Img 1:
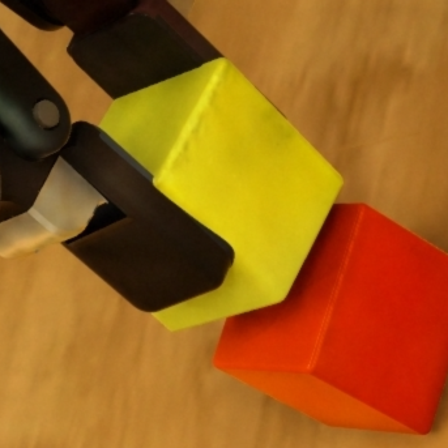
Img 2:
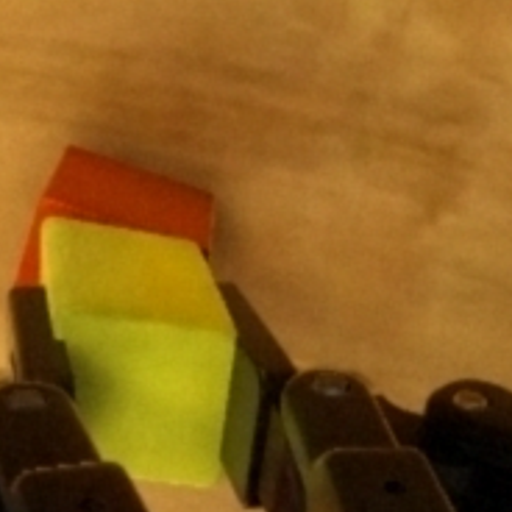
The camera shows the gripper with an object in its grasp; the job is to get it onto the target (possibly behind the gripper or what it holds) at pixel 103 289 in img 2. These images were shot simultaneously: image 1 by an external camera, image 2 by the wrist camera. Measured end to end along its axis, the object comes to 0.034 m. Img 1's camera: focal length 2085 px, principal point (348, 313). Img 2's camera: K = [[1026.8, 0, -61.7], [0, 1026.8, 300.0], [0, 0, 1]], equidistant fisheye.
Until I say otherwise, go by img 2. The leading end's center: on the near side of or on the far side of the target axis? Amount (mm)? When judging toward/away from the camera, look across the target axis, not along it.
near side, 1.8 mm

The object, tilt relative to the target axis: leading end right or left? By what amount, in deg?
left, 14 deg

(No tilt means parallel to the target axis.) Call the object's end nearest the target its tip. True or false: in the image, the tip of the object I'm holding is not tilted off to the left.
False
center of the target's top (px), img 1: (284, 285)
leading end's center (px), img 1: (258, 256)
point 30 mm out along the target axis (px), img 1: (163, 217)
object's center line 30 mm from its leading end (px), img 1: (149, 151)
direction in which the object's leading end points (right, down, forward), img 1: [0.60, 0.59, 0.54]
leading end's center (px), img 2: (117, 299)
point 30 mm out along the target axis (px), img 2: (80, 367)
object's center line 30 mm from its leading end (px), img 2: (142, 390)
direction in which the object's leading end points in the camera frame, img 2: [0.02, -0.47, 0.88]
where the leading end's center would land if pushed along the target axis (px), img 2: (121, 285)
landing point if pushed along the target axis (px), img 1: (282, 270)
